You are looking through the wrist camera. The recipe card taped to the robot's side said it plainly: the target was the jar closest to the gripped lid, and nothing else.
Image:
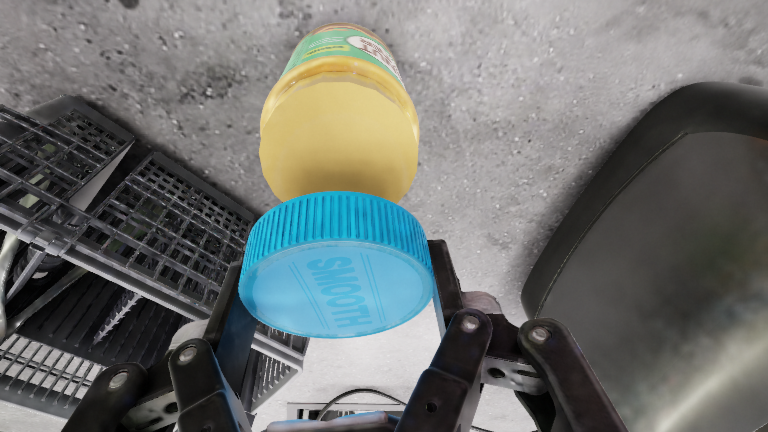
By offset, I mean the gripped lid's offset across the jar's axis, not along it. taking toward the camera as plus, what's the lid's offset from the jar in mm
-28.0 mm
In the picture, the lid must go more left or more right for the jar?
More left
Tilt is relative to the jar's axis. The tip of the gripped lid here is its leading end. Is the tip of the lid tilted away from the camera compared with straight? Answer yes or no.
no
